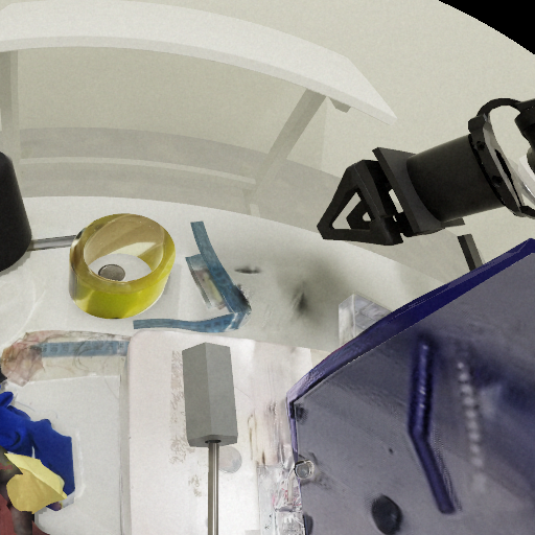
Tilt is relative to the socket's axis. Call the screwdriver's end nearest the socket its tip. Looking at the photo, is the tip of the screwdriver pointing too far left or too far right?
It's pointing too far right.

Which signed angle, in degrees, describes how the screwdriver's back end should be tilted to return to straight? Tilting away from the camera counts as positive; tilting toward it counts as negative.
+6°

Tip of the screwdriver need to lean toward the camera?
Yes
